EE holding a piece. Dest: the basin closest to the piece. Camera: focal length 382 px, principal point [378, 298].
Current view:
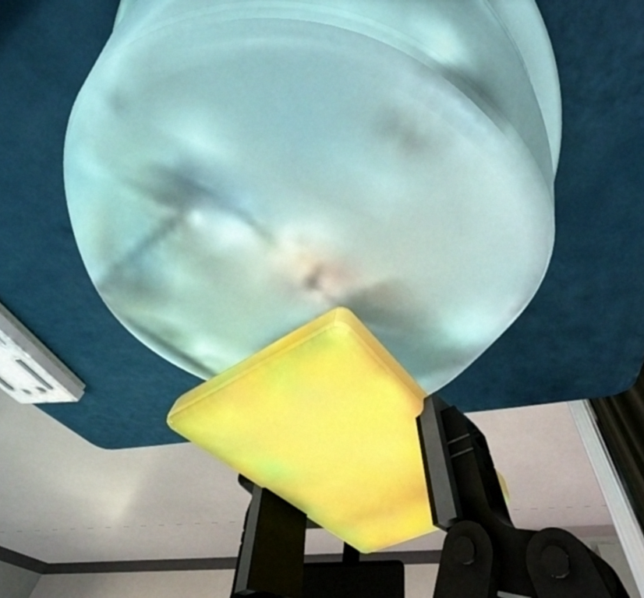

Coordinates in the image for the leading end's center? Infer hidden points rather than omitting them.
[354, 439]
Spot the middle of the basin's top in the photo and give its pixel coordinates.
[310, 296]
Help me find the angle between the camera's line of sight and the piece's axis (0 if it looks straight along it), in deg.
53
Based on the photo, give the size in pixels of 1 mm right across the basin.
2.5
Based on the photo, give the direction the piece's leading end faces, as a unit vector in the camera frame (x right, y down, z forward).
[0.02, -0.54, 0.84]
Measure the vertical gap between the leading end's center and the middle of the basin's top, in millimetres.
44
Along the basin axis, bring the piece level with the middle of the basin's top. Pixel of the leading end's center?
[362, 348]
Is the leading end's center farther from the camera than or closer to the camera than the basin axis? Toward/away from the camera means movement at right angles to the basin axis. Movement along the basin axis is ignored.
farther
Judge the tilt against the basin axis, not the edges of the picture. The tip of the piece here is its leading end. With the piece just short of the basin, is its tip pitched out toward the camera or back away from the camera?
Back away from the camera
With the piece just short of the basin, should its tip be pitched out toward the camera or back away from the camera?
Out toward the camera
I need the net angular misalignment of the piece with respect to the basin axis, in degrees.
9
